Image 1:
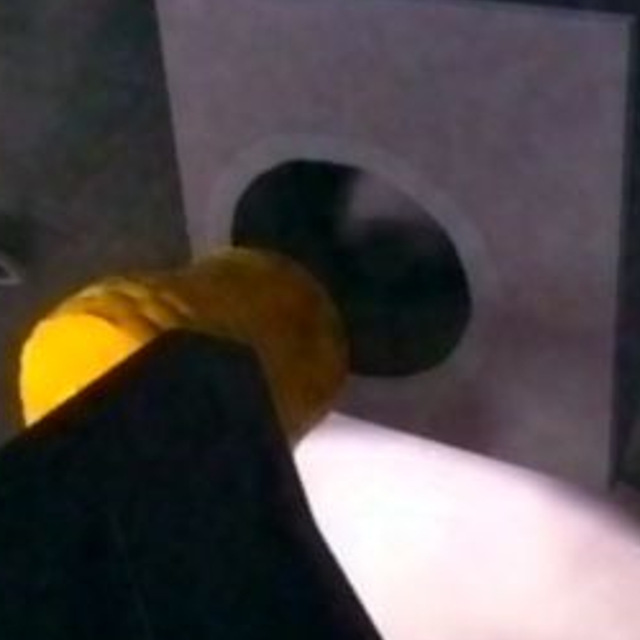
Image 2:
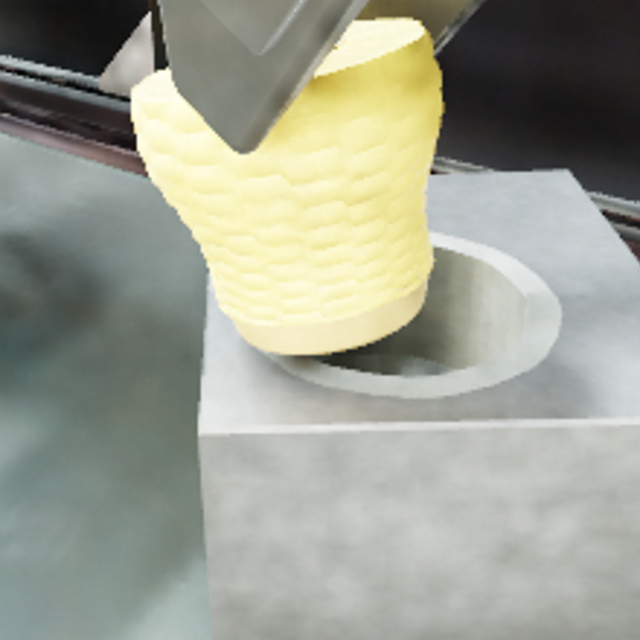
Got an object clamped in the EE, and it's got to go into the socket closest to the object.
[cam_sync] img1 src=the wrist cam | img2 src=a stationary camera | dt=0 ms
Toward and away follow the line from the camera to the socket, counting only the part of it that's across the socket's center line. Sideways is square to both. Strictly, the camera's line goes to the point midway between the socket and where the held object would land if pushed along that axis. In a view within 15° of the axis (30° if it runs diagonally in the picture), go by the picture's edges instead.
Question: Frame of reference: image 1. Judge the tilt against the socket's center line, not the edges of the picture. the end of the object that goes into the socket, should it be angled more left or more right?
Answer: left
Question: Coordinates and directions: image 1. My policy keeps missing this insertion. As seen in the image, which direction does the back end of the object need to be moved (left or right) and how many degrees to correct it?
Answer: Right, 13 degrees
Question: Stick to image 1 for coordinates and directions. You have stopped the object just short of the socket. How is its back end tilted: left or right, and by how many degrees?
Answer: Left, 13°
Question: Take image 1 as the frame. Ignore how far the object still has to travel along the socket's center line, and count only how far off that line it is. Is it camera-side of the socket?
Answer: No.
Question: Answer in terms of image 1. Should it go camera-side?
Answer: Yes.
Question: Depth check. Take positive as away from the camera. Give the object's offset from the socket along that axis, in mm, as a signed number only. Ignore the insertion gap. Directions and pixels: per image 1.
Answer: +12.7
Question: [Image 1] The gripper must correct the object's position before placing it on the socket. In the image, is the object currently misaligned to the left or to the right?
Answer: To the left
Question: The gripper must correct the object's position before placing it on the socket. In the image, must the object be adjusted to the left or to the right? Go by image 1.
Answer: To the right
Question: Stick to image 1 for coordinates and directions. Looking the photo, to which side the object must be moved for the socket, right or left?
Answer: Right
